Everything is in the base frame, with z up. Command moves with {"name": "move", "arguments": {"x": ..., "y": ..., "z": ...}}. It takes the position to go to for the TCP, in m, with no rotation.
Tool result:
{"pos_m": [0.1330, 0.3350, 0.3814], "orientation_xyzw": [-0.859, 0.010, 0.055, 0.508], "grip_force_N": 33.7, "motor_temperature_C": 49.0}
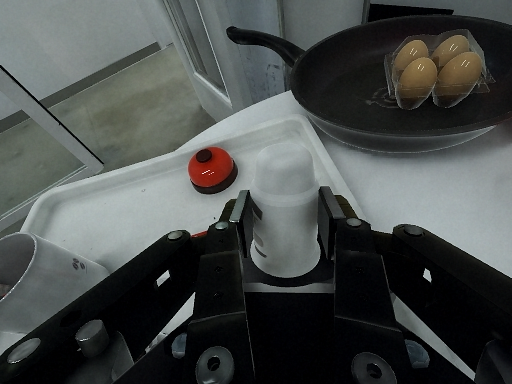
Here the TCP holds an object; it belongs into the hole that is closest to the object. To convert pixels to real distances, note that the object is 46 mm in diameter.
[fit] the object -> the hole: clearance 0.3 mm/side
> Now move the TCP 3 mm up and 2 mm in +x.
{"name": "move", "arguments": {"x": 0.1350, "y": 0.3350, "z": 0.3844}}
